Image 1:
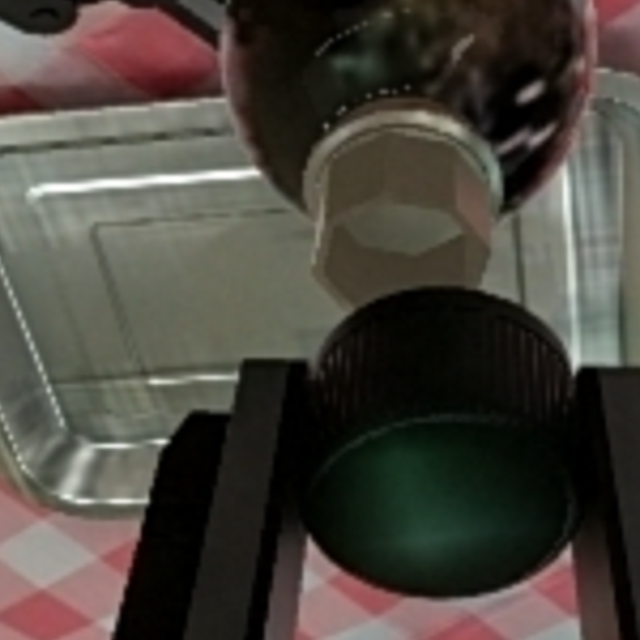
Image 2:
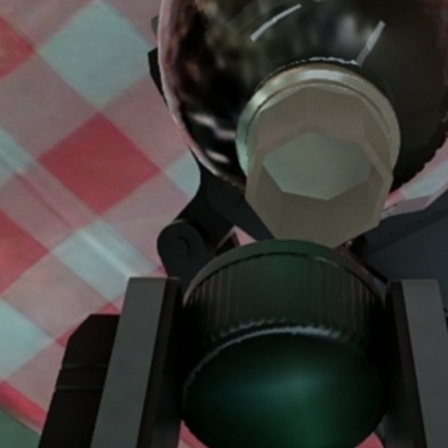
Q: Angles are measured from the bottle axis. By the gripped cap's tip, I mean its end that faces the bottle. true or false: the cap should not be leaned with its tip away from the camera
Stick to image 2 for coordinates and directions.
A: false
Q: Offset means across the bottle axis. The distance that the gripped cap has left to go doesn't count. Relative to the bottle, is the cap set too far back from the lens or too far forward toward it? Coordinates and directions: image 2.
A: Too far back from the lens, 6.0 mm.
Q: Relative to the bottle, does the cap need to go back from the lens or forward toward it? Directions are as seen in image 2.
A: Forward toward the lens, 6.0 mm.
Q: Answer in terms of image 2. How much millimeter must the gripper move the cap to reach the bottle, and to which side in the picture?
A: 5.4 mm to the right
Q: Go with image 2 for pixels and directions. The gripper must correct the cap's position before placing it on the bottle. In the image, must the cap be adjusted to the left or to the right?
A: To the right
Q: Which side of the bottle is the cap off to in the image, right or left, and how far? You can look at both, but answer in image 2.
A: Left, 5.4 mm
